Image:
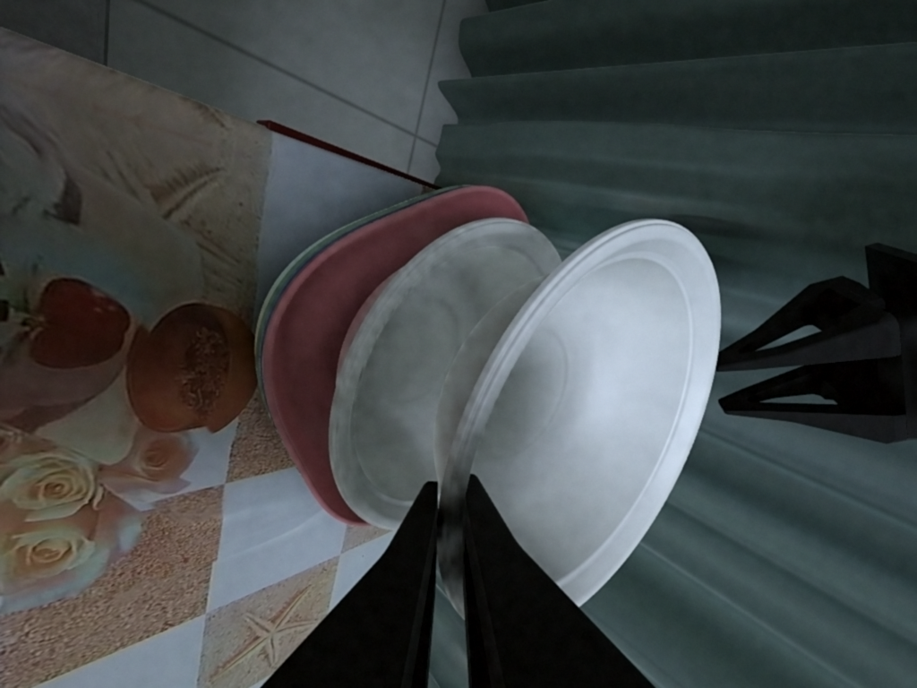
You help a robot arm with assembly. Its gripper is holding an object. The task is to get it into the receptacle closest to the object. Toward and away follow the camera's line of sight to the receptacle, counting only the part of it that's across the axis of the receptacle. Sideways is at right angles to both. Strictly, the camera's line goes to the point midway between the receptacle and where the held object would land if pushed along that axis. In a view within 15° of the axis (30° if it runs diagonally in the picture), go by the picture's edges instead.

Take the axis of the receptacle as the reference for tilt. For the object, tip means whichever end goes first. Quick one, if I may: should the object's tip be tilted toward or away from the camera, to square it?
Toward
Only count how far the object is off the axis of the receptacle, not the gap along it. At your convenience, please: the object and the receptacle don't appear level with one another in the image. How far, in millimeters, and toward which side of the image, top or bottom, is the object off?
Toward the top, 5.6 mm
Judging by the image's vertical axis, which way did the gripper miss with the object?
Up
